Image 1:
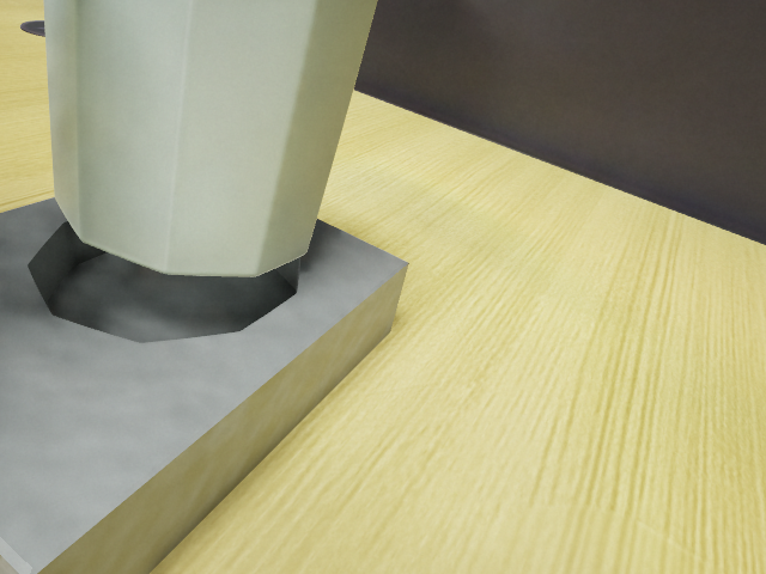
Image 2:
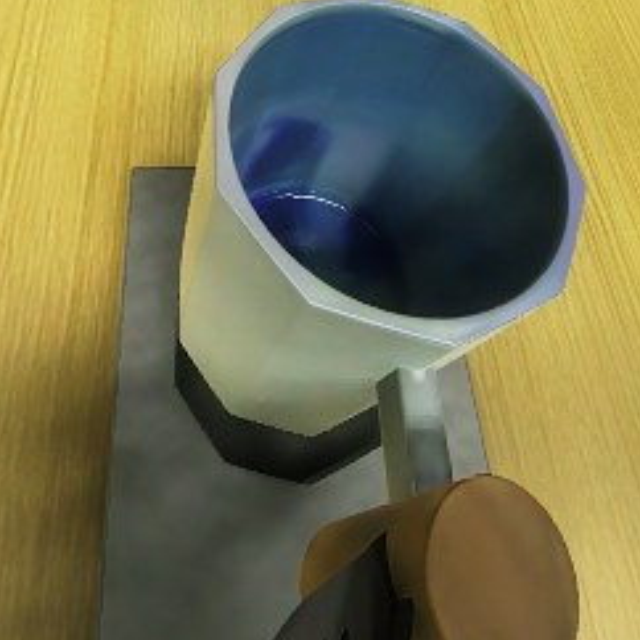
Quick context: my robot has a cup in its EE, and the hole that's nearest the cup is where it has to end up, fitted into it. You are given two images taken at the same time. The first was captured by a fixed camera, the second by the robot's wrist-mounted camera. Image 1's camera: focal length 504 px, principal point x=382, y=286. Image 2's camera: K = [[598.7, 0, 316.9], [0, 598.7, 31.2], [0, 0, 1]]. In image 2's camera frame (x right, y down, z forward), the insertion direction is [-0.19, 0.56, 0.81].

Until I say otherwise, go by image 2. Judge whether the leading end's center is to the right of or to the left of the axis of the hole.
Left

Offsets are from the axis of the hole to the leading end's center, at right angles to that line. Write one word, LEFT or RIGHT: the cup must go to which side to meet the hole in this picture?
RIGHT

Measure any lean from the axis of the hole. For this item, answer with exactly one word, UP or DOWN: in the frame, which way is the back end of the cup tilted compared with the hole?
UP

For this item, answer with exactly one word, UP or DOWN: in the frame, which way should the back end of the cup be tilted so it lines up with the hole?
DOWN

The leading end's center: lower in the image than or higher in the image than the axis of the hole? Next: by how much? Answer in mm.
9.4 mm higher

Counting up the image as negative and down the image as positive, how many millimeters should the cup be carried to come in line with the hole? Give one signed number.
+9.4 mm

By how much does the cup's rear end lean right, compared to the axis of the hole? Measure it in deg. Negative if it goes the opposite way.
3

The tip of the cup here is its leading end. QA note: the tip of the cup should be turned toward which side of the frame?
Right

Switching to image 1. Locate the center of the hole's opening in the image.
x=178, y=257

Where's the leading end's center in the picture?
x=195, y=212

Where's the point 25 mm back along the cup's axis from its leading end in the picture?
x=204, y=143

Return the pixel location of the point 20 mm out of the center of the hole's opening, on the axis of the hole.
x=175, y=205

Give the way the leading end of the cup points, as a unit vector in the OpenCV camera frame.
[-0.30, 0.81, 0.51]

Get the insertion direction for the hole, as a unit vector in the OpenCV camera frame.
[-0.19, 0.80, 0.57]

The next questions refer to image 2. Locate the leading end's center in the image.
x=298, y=292

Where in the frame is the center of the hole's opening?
x=298, y=330

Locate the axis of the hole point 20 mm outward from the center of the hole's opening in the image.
x=309, y=320

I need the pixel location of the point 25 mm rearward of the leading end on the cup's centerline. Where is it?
x=316, y=265

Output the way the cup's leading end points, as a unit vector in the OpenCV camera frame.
[-0.24, 0.65, 0.72]

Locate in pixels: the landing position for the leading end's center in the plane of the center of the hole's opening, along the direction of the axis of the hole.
x=292, y=300

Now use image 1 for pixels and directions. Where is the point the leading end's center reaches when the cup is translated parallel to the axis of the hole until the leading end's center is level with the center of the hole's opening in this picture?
x=196, y=245
